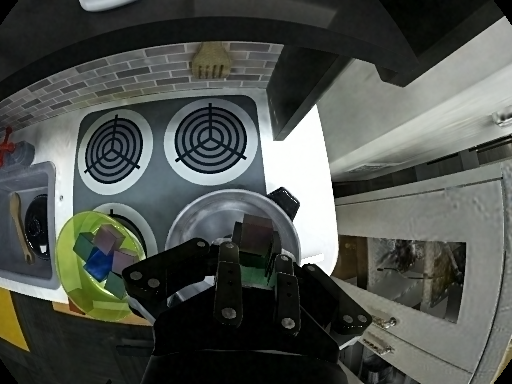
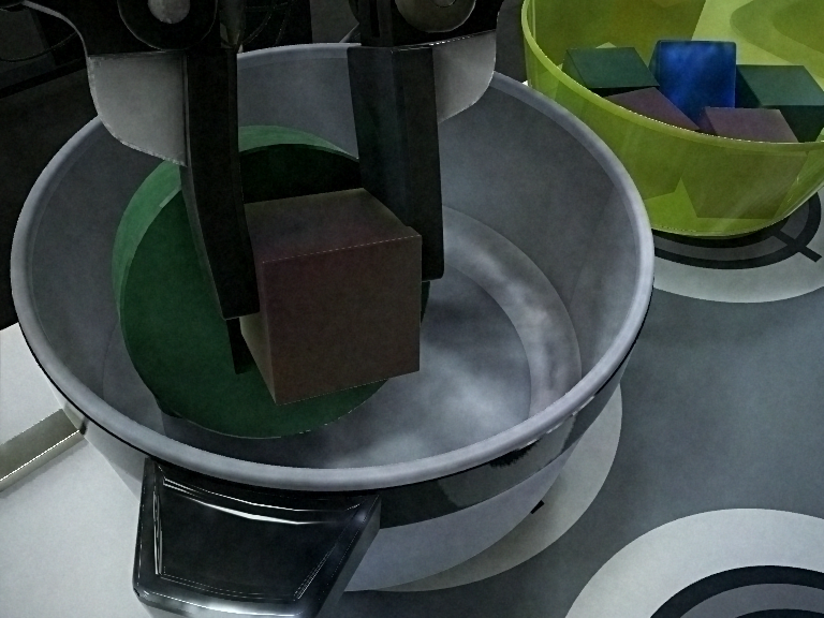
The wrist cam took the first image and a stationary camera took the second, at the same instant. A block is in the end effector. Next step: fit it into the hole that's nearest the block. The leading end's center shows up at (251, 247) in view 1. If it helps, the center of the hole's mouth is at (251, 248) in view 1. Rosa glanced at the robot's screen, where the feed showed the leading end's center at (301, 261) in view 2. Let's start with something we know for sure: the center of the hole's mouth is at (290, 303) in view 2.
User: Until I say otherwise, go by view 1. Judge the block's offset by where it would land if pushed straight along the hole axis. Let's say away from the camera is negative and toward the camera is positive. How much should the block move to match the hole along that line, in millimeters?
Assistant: -11.7 mm

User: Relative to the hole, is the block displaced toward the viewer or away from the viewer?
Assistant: Toward the viewer

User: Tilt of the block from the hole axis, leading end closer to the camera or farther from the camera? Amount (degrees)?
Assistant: closer, 3 degrees

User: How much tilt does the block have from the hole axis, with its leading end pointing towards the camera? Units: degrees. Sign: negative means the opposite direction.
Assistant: +3

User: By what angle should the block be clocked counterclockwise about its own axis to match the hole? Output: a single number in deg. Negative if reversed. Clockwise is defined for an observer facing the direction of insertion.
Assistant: +1

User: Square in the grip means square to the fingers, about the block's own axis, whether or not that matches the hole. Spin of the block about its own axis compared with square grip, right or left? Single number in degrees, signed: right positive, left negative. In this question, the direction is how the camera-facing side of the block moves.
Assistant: -1
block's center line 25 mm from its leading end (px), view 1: (258, 220)
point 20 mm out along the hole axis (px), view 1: (256, 229)
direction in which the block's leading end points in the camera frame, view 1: [-0.21, 0.96, 0.18]
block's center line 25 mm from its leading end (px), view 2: (348, 321)
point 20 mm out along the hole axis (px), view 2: (322, 345)
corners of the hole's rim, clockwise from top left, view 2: (215, 255), (345, 231), (355, 344), (235, 374)
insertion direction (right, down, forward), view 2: [-0.42, -0.38, 0.82]
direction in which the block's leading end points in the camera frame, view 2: [-0.42, -0.43, 0.80]
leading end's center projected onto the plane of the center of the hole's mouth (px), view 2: (289, 247)
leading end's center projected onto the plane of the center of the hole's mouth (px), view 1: (250, 254)
